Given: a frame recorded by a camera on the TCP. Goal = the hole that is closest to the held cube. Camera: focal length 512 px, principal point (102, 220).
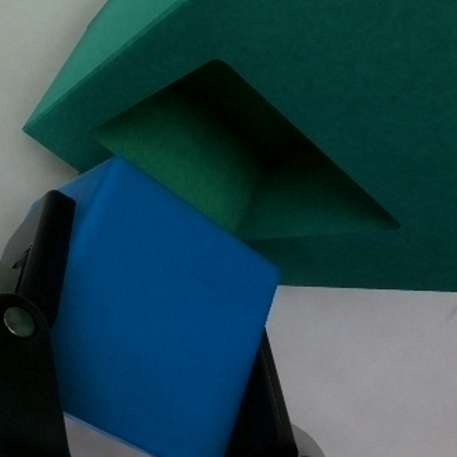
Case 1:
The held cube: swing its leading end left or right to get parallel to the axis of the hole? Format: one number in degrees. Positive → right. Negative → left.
+4

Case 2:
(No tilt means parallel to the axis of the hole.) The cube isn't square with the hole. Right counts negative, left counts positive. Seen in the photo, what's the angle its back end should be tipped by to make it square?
4°

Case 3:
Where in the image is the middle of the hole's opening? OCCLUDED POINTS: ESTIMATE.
(225, 174)

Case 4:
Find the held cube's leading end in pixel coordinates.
(146, 230)

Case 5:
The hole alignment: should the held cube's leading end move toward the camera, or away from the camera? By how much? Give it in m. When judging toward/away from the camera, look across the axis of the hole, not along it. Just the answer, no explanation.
0.025 m toward

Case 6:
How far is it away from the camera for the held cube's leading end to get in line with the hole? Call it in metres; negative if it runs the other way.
-0.025

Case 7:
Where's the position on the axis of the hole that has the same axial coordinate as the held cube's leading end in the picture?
(205, 216)

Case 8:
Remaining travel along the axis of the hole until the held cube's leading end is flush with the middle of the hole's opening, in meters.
0.011 m

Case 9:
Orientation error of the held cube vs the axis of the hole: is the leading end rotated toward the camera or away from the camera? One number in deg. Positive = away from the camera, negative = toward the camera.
+3

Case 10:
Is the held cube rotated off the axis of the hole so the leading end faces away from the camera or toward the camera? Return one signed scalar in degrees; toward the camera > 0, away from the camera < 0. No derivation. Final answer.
-3

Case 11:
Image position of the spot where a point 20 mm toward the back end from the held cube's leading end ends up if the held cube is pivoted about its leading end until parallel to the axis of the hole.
(112, 297)

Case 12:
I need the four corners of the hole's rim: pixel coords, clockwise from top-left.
(86, 133), (218, 55), (405, 228), (229, 241)

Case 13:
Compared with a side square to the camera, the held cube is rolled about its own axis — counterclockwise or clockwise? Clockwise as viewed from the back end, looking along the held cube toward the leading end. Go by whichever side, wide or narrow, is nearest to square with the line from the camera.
clockwise

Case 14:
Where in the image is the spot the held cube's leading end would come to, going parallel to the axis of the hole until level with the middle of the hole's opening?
(164, 195)

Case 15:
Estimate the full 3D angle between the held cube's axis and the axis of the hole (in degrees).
5
